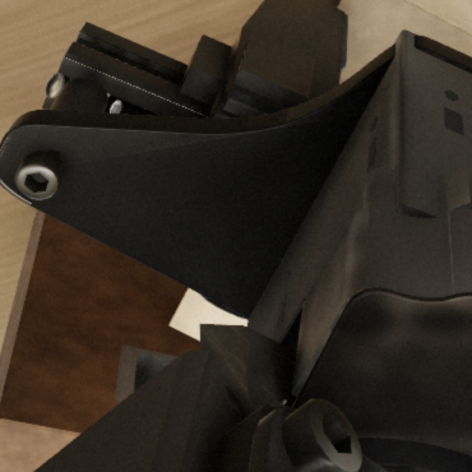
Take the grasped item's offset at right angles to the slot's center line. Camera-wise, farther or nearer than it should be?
Nearer

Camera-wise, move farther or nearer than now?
Farther

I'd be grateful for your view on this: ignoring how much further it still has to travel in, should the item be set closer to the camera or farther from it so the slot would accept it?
farther

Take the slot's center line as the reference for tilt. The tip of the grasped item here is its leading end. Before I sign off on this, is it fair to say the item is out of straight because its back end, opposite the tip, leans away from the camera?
Yes

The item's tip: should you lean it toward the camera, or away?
away

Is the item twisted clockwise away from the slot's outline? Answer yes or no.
Yes
